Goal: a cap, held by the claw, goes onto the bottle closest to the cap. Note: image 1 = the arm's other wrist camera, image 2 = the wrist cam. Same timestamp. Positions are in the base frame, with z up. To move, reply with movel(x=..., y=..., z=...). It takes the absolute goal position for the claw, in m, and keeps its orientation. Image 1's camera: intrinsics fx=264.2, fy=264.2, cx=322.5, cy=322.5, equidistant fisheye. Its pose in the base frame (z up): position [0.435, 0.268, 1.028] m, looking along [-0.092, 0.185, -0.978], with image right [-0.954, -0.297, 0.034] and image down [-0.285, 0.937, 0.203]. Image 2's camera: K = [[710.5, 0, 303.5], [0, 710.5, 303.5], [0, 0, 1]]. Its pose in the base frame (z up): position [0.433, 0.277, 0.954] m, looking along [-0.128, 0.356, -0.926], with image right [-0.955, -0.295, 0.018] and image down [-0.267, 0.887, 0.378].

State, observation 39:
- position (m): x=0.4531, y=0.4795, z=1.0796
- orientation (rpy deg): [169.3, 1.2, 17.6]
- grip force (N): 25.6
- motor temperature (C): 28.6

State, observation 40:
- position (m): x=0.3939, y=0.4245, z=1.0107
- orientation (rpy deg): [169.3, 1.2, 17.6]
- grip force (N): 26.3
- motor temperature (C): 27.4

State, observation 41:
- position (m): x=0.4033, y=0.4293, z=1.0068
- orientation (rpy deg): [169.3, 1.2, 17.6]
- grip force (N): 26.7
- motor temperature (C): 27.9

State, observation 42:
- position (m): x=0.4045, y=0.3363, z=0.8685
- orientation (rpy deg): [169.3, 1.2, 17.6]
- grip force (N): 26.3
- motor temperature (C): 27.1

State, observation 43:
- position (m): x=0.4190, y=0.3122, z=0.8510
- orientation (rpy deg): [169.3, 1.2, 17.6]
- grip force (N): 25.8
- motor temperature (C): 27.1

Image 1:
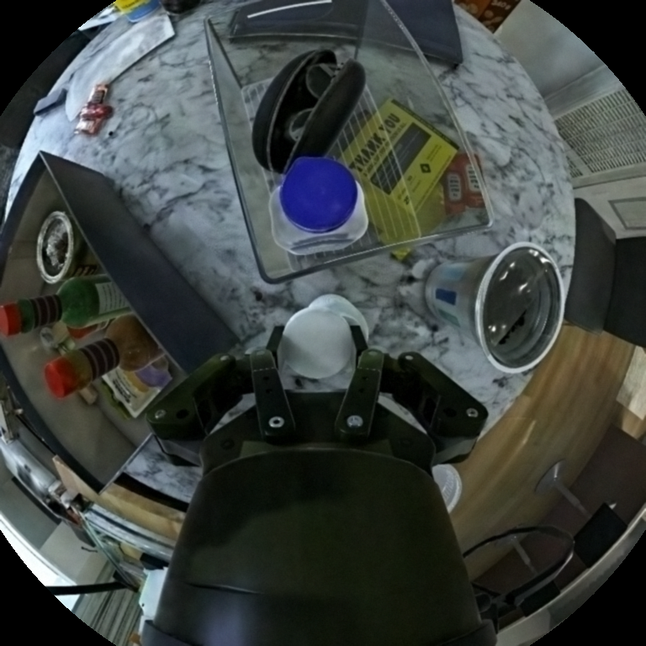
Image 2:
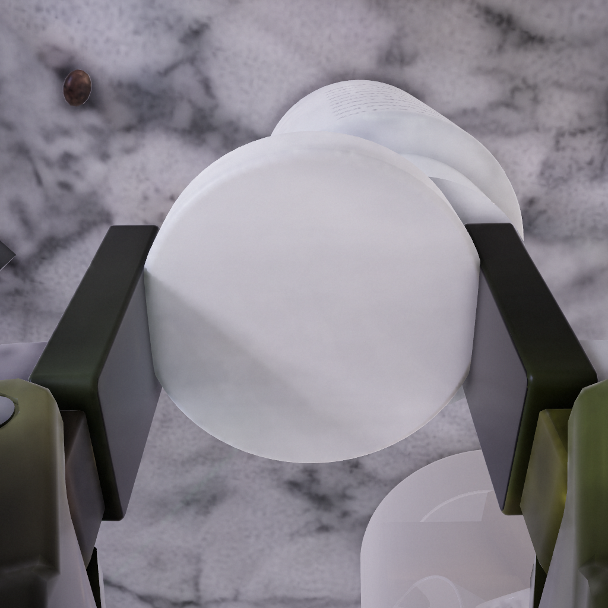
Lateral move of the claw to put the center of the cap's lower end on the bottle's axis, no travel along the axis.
movel(x=0.4029, y=0.3124, z=0.8510)
